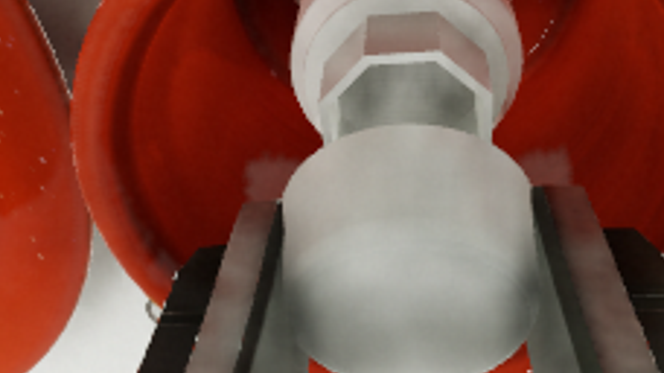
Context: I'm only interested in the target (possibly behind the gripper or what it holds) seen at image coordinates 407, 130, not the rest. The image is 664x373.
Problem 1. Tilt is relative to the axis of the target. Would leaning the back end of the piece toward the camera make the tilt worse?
No

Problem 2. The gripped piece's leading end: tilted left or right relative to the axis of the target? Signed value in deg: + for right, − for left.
-0.5

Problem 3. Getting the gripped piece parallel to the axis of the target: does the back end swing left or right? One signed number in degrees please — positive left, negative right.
0.5

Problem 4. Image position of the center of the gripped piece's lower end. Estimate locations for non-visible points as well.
[406, 222]

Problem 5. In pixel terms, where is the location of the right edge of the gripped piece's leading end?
[535, 220]

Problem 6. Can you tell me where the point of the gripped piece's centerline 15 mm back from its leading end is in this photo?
[408, 319]

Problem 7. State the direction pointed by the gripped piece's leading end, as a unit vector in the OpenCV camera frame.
[0.04, -0.73, 0.68]

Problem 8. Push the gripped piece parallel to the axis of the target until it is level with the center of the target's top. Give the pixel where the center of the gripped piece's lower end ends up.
[405, 139]

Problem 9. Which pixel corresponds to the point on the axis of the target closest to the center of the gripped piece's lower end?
[408, 213]

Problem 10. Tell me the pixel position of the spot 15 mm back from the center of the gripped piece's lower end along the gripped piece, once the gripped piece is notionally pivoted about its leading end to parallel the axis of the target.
[407, 310]
